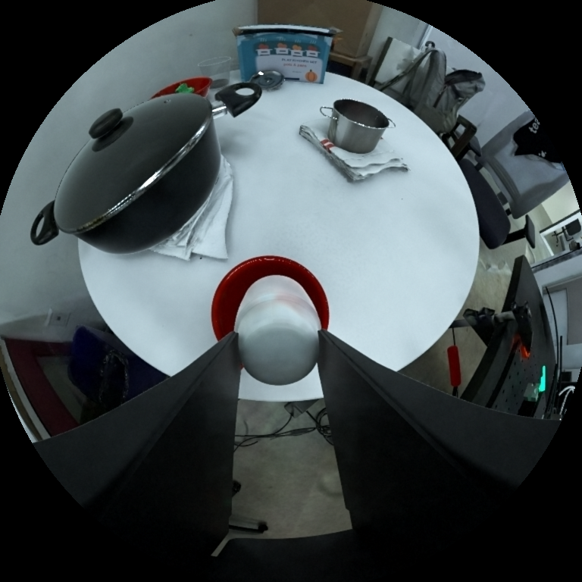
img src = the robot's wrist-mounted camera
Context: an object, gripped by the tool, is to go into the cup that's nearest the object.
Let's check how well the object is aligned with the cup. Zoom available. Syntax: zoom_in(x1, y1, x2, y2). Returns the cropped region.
zoom_in(140, 150, 400, 410)
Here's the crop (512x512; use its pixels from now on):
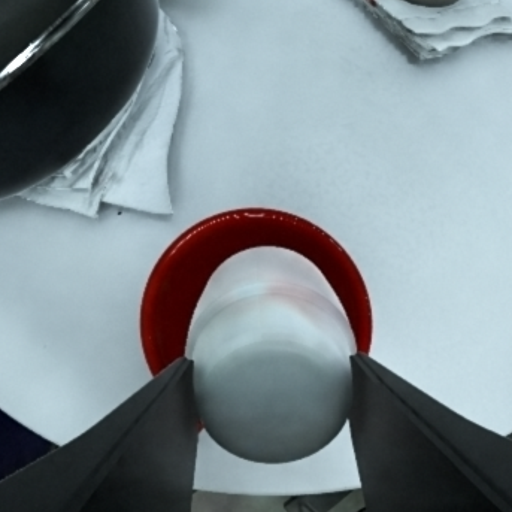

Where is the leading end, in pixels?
[267, 311]

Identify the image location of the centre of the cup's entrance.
[256, 319]

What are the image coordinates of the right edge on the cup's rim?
[363, 320]

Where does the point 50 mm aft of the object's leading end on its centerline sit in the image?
[272, 383]

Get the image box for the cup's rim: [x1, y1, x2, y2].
[151, 217, 362, 428]

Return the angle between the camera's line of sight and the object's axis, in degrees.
19°

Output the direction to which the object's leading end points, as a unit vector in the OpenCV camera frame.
[-0.09, -0.25, 0.96]

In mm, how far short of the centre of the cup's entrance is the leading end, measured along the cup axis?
Can't tell exactly from nearly end-on: probably 11 to 27 mm. A look from the side would settle it.

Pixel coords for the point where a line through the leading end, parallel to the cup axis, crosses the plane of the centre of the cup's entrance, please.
[267, 316]

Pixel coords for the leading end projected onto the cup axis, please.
[255, 314]

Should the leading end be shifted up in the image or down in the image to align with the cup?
down

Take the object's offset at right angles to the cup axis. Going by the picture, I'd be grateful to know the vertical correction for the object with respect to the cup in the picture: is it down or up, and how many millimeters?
Down, 1 mm

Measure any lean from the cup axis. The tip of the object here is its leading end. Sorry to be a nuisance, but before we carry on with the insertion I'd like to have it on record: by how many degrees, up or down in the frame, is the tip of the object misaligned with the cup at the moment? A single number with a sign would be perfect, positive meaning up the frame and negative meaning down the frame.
+27°

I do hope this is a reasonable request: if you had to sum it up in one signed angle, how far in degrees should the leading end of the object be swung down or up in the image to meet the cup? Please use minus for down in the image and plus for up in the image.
-27°

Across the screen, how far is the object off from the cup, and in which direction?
4 mm to the right

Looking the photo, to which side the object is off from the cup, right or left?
Right

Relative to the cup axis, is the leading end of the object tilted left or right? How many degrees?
left, 1°

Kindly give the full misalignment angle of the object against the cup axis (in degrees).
27°
